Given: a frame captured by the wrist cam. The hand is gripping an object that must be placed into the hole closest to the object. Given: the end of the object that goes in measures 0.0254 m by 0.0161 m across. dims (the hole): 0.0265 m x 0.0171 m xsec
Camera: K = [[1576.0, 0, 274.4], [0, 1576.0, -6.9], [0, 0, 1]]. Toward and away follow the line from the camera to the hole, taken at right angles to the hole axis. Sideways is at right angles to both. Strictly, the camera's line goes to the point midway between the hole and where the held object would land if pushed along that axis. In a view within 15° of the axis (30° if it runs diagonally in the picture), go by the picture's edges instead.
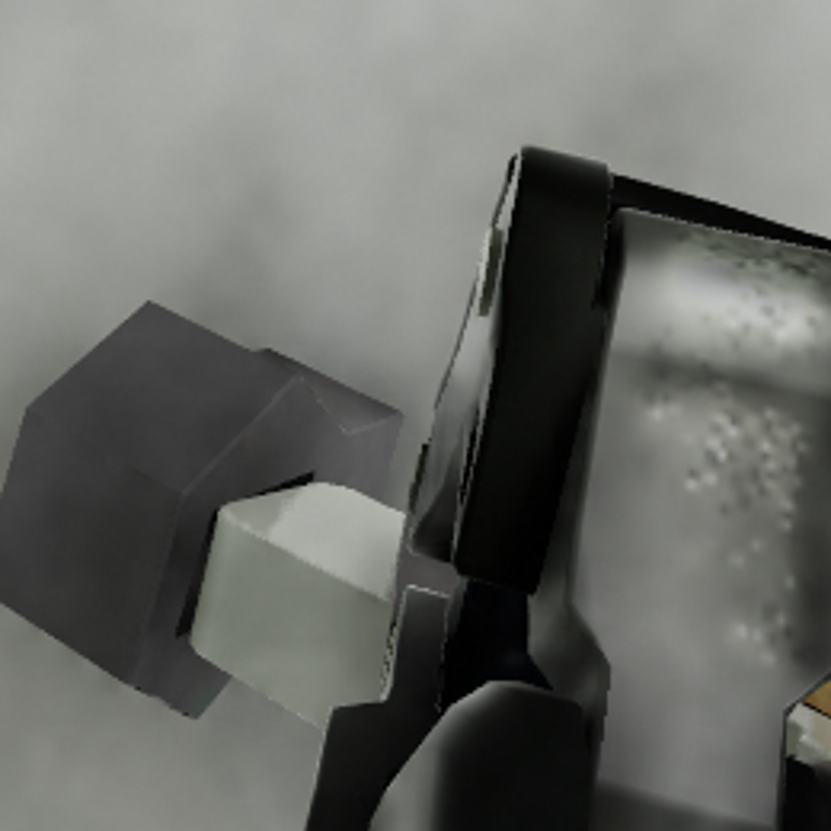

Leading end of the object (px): (255, 555)
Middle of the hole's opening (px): (248, 550)
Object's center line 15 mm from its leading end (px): (353, 608)
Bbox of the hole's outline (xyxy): [173, 469, 316, 640]
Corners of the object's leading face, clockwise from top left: (209, 504), (324, 478), (296, 601), (179, 638)
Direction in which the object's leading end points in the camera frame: [-0.76, -0.19, 0.62]
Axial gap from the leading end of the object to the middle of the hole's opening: 6.7 mm
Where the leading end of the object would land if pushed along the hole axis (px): (210, 529)
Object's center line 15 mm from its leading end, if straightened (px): (360, 614)
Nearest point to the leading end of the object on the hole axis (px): (291, 574)
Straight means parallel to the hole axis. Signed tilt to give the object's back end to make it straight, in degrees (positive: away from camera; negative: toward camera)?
+9°
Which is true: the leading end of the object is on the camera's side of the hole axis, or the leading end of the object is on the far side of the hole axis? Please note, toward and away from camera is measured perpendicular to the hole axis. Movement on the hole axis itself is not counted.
Camera's side
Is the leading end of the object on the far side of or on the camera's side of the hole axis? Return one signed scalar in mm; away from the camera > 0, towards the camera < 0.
-13.3
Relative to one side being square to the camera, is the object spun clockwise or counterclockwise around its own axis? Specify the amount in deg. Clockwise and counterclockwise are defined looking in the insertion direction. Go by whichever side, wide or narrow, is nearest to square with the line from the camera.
Counterclockwise, 25°
